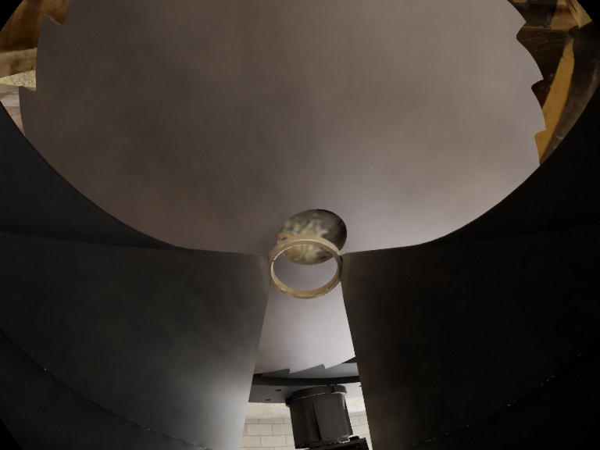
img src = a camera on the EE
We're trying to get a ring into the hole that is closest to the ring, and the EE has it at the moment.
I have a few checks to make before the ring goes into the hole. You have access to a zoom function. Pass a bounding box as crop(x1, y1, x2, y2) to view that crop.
crop(190, 170, 350, 330)
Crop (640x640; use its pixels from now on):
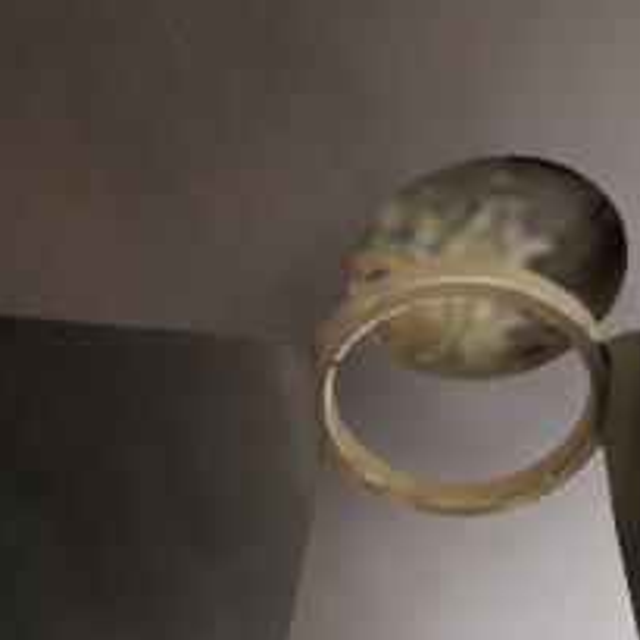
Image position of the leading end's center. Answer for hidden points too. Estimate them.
x=460, y=388
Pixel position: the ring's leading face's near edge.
x=428, y=260
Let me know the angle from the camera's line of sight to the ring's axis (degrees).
39 degrees
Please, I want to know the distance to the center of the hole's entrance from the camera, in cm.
10.6 cm
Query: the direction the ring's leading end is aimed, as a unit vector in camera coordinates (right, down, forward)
[0.01, -0.49, 0.87]
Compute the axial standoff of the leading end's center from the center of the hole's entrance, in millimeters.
12.8 mm
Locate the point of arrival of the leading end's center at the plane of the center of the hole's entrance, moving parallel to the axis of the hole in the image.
x=442, y=306
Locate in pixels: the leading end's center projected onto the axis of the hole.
x=514, y=359
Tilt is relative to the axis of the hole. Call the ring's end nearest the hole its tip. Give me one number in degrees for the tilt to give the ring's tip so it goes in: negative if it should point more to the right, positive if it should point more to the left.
+7°
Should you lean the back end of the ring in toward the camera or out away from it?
away
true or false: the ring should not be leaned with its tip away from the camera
true
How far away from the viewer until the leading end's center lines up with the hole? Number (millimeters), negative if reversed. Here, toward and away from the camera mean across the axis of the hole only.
-2.2
